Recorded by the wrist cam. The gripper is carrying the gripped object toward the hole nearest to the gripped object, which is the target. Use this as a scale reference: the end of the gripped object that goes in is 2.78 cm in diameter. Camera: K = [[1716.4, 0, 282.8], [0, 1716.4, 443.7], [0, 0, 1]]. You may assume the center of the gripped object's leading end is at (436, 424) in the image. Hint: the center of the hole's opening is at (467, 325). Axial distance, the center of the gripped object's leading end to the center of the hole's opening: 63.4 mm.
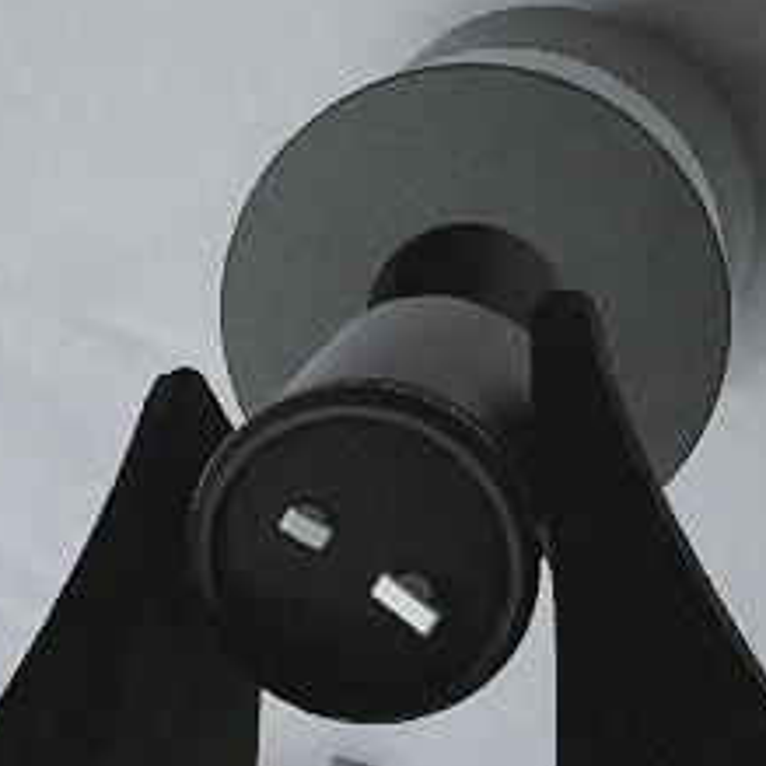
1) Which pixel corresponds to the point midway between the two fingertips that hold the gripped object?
(396, 372)
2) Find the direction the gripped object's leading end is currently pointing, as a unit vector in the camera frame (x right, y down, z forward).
[0.23, -0.26, 0.94]
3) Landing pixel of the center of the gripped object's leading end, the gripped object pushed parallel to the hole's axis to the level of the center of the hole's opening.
(498, 310)
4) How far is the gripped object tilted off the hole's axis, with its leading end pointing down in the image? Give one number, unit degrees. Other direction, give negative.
-0.1
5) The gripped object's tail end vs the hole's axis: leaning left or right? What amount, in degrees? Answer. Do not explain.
left, 0.4 degrees
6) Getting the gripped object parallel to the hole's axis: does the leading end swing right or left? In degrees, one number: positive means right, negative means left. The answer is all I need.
-0.4
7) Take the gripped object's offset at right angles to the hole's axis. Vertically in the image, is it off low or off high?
High
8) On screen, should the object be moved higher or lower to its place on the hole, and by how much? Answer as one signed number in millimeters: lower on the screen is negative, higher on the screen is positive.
-2.3 mm
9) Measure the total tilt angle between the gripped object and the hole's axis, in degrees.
0.4 degrees
